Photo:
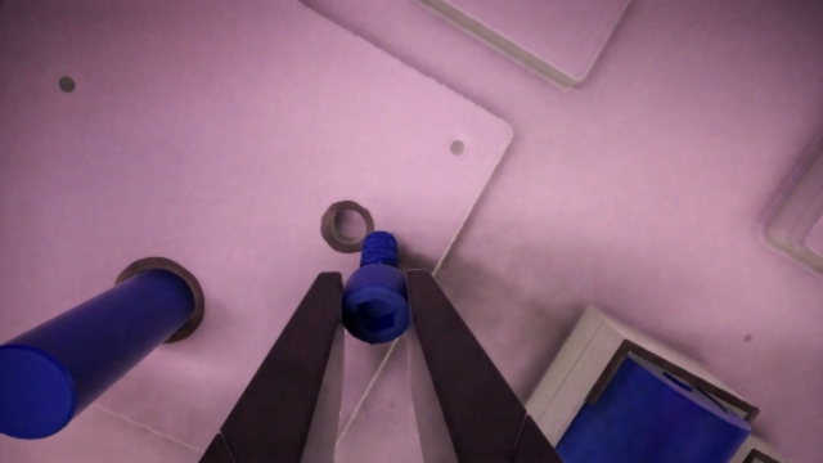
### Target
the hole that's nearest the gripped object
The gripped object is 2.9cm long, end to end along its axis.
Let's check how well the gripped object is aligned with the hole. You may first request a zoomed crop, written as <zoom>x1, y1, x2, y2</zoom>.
<zoom>300, 180, 480, 360</zoom>
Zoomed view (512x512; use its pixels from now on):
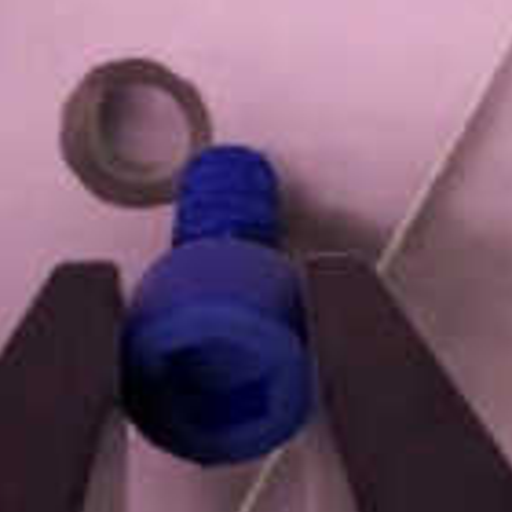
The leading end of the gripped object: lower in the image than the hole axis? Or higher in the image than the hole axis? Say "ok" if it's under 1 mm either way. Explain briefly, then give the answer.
Leading end at (229, 186), hole at (136, 135)
Gap along the axis ≈ 1.8 mm
Pushed straight in, it lands at (230, 181)
Its miss has a component of 46.4 px down in the image
Scale that way ≈ 11.69 px/mm
Offset = 46.4 / 11.69 = 4.0 mm
=> Lower
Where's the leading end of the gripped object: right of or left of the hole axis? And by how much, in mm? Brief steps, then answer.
Leading end at (229, 186), hole at (136, 135)
Gap along the axis ≈ 1.8 mm
Pushed straight in, it lands at (230, 181)
Its miss has a component of 92.8 px right
Scale that way ≈ 11.96 px/mm
Offset = 92.8 / 11.96 = 7.8 mm
=> Right, 7.8 mm
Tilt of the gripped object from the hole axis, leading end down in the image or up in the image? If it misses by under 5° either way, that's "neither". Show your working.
Leading end at (229, 186)
20 mm back along its center line: (217, 315)
If it were straight, that would be at (219, 251)
The difference has a component of 66.5 px down in the image
At about 14.1 px/mm, that's 66.5 / 14.1 = 4.7 mm
Its rear end leans asin(4.7 / 20) = 14° that way, so its leading end points up in the image
=> Up
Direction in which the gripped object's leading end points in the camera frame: [-0.02, -0.42, 0.91]
